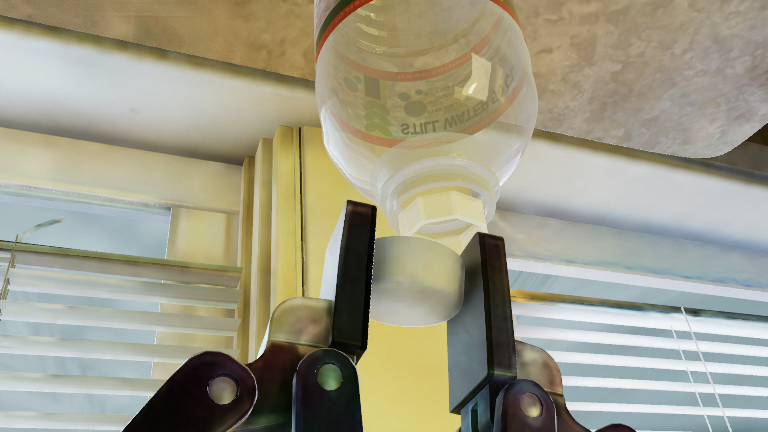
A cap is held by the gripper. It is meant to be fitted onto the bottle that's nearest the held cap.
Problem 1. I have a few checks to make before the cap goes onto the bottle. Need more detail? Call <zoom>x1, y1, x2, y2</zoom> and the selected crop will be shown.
<zoom>240, 110, 550, 420</zoom>
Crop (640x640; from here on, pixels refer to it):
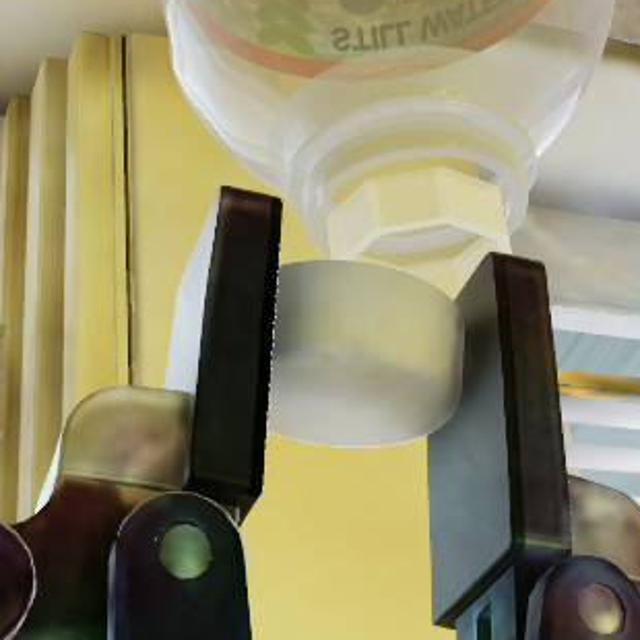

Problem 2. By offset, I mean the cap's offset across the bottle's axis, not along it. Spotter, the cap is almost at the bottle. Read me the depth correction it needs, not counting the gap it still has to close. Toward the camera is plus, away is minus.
-2 mm

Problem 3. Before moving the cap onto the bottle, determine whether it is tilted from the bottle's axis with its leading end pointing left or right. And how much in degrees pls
right, 9.2°

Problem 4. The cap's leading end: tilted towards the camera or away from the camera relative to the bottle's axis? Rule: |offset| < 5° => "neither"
neither

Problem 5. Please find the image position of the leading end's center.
x=344, y=319

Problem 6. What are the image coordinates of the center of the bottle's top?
x=424, y=270

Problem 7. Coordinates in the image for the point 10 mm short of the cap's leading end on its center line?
x=338, y=397

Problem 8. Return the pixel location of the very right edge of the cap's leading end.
x=464, y=322

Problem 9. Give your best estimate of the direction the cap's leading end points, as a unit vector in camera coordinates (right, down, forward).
[0.09, -0.84, 0.54]

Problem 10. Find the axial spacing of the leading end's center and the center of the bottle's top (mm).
7 mm

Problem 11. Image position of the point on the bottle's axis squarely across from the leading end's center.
x=431, y=317

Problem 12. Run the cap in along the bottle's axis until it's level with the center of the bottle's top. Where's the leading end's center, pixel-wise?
x=339, y=272

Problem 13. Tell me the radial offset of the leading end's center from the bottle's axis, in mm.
10 mm
